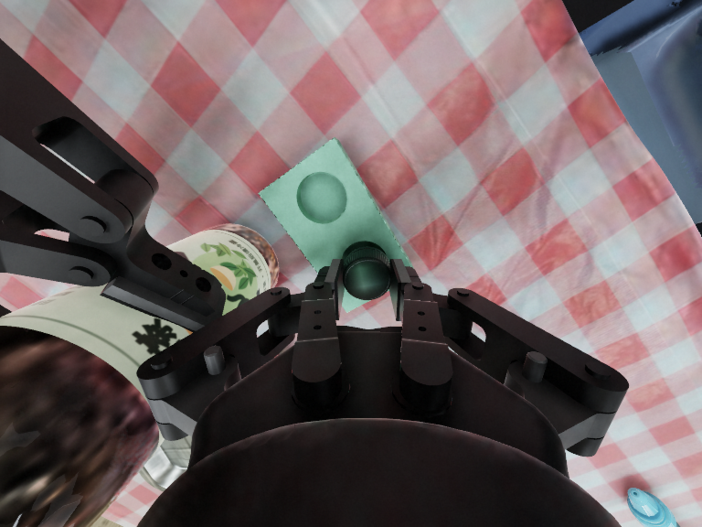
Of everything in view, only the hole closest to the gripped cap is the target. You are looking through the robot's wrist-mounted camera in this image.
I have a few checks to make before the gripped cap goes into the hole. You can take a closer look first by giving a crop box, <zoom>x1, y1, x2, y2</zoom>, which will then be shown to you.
<zoom>320, 210, 420, 310</zoom>
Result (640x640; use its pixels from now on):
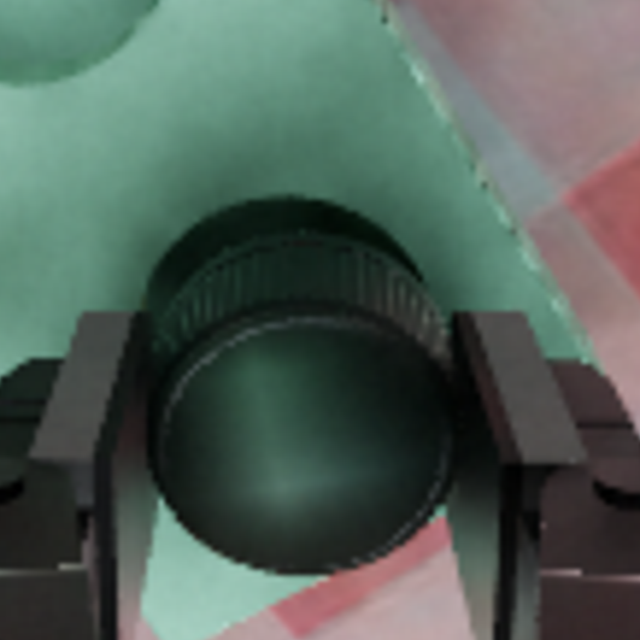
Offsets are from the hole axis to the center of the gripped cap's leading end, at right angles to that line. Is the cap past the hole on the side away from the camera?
Yes
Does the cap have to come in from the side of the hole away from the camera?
Yes
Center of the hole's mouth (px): (285, 338)
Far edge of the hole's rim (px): (286, 472)
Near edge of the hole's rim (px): (284, 195)
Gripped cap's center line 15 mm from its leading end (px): (303, 438)
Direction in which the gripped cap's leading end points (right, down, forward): [0.05, -0.43, 0.90]
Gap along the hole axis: 3.0 mm
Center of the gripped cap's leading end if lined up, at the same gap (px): (285, 349)
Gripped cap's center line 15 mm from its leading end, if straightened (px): (303, 430)
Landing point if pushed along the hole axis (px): (301, 355)
